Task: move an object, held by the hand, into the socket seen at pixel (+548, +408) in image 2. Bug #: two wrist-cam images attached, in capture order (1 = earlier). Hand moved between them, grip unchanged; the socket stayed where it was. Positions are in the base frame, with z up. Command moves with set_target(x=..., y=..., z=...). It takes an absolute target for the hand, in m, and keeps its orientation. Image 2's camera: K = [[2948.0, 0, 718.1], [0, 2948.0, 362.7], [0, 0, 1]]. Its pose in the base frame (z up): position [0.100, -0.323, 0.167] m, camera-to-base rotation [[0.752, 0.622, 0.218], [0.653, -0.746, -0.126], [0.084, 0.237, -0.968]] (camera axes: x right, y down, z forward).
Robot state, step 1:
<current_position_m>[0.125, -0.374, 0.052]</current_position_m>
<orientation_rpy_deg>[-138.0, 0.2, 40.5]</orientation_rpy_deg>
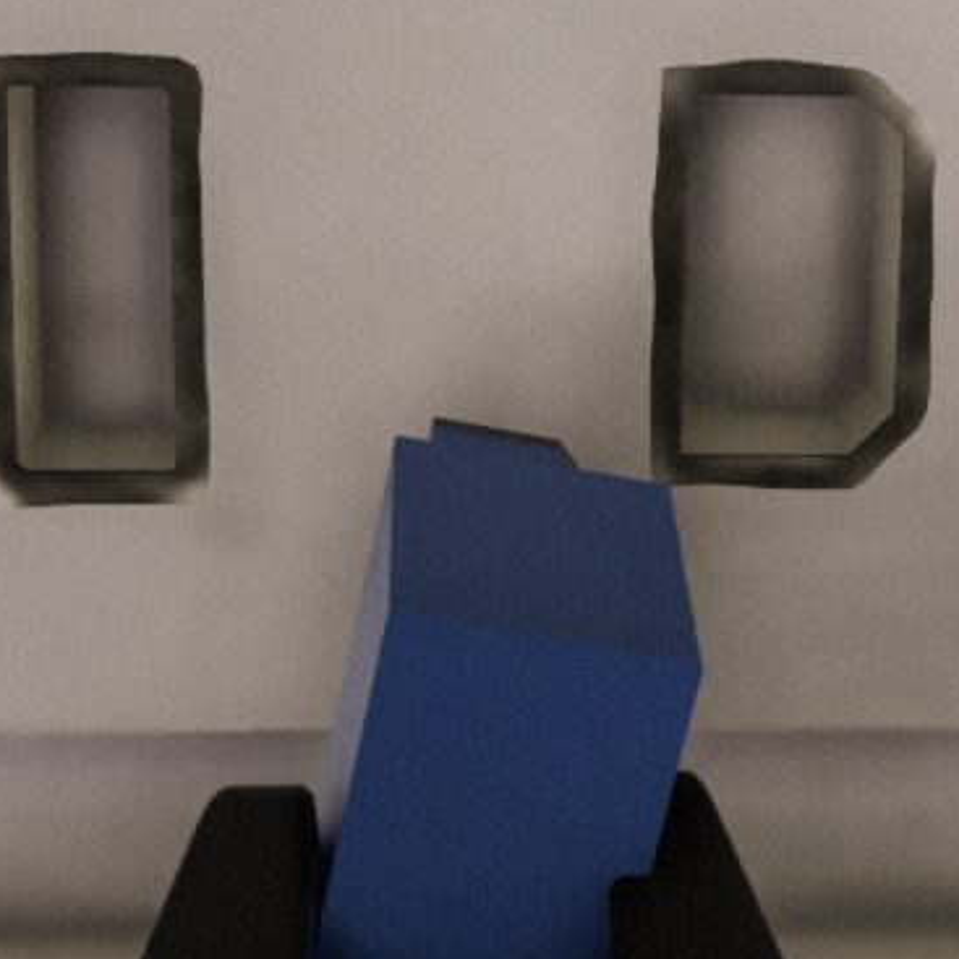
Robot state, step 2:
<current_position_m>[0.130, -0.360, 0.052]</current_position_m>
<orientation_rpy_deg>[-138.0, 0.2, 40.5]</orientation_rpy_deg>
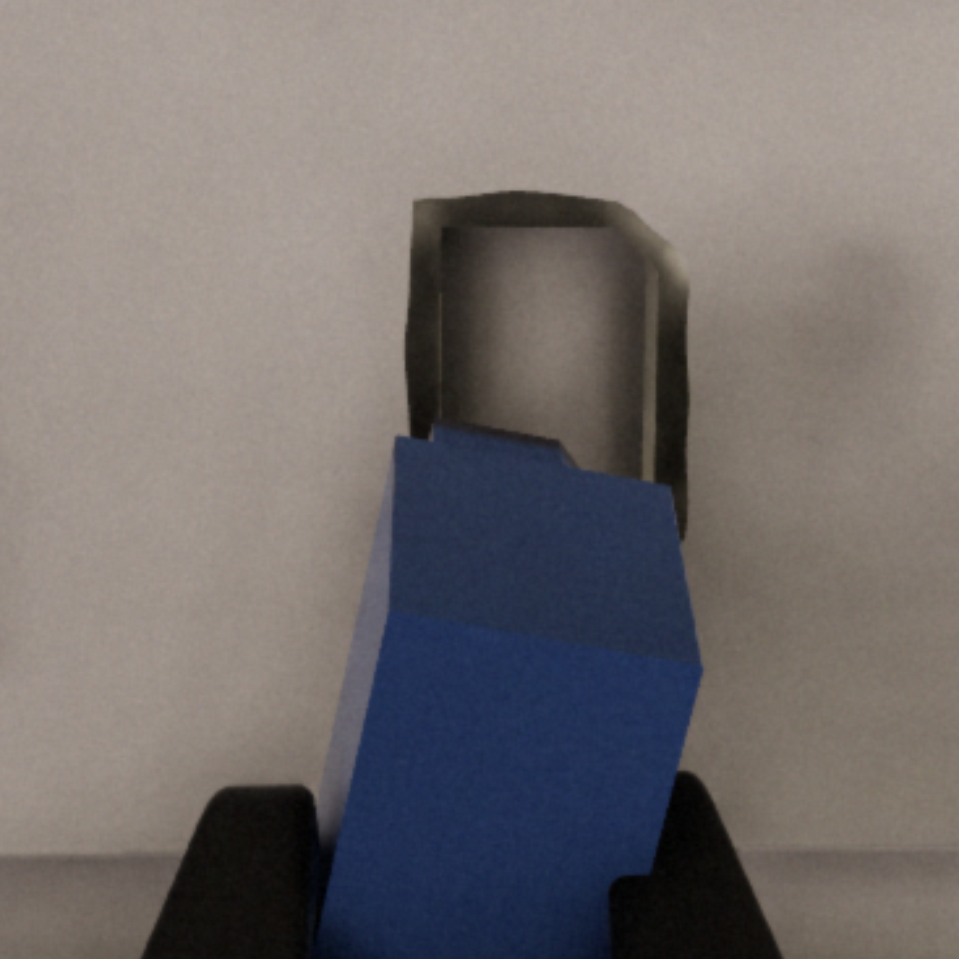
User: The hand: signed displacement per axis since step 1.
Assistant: [0.005, 0.014, 0.000]
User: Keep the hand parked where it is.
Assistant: set_target(x=0.130, y=-0.360, z=0.052)
